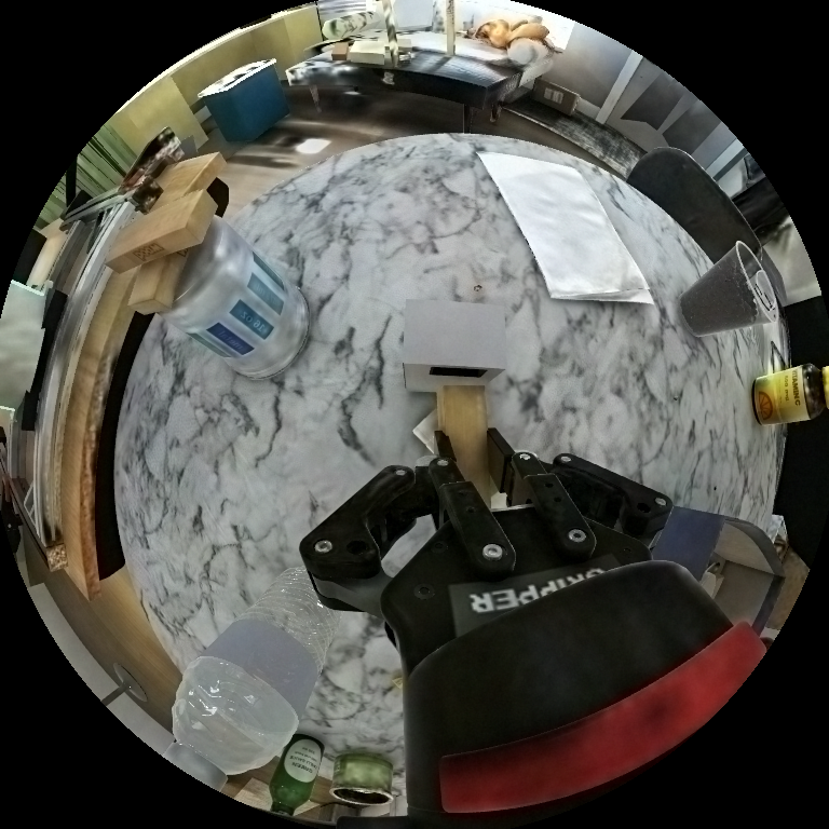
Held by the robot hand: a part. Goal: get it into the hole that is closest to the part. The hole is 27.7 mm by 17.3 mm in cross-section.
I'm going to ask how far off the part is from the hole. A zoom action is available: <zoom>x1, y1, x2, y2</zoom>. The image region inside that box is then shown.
<zoom>360, 330, 540, 510</zoom>
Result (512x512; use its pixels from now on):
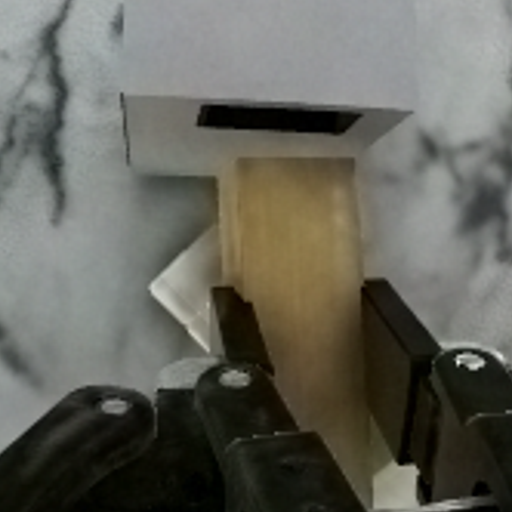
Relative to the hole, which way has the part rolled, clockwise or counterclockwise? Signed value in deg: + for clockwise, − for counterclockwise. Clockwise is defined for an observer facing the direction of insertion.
10
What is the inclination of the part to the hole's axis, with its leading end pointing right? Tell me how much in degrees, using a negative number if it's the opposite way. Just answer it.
-5
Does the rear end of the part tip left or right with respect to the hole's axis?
right
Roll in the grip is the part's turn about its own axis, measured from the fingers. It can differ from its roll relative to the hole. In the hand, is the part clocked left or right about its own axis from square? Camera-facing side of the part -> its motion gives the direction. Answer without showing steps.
right
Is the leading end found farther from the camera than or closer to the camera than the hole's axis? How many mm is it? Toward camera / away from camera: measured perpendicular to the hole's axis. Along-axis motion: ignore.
Can't tell exactly from this view: somewhere between 0 mm and 11 mm farther. I'd look again from closer, or from another side.
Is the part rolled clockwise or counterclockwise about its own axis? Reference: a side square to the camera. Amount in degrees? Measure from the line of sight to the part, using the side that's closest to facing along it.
clockwise, 21 deg
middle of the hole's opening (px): (276, 120)
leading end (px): (285, 164)
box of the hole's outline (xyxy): [203, 105, 356, 133]
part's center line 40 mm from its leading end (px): (296, 362)
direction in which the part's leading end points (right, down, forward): [-0.04, -0.99, 0.11]
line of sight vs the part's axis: 79 deg
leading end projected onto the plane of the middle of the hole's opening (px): (285, 129)
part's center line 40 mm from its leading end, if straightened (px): (279, 362)
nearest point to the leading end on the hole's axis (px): (276, 156)
